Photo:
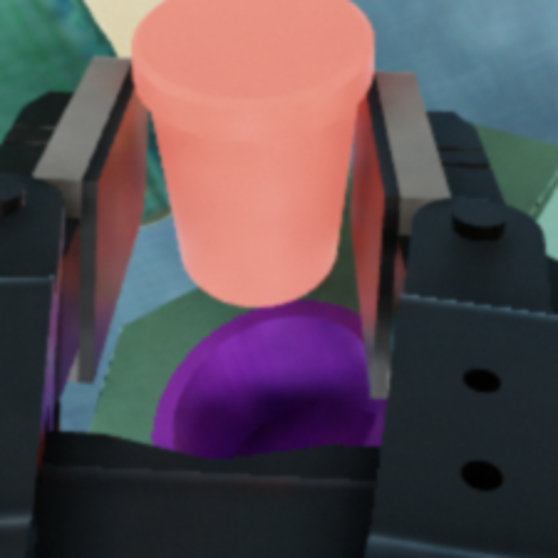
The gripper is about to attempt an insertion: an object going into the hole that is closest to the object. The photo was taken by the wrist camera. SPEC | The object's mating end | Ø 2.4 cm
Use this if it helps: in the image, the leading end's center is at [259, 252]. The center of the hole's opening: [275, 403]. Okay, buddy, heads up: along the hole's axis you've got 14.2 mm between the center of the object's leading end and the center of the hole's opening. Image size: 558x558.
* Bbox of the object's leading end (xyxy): [181, 200, 337, 311]
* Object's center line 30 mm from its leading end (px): [253, 59]
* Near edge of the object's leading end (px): [281, 308]
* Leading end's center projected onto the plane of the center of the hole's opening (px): [287, 328]
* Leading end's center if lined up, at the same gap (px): [244, 325]

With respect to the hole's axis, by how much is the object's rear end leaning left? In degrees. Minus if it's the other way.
-14.3

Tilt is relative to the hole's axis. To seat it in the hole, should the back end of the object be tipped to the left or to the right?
left

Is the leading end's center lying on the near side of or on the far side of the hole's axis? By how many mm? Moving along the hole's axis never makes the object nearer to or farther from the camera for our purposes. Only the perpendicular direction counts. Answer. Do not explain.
Far side, 11 mm
